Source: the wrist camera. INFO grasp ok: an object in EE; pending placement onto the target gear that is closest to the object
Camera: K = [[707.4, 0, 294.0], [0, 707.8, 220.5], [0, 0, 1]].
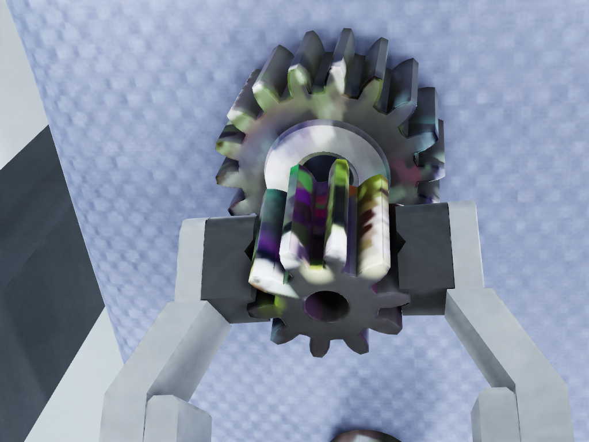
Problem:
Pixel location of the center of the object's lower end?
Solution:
(331, 216)

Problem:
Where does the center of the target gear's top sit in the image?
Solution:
(325, 181)

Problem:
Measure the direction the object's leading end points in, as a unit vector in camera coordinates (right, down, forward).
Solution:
[0.08, -0.66, 0.75]

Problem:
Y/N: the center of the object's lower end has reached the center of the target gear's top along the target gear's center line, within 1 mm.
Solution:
No

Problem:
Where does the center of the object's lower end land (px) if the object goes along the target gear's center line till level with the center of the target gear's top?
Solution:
(336, 195)

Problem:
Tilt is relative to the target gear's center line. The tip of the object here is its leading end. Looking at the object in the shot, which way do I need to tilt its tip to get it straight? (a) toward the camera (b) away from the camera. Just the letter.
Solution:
b

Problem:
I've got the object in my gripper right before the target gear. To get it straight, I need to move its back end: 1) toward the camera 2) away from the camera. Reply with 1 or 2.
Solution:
1

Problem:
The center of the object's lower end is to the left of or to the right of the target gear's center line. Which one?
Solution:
Right

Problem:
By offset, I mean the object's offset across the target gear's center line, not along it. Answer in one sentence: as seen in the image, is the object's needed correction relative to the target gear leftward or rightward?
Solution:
Its needed correction is leftward.

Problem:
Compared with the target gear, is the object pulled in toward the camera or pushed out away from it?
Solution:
Pushed out
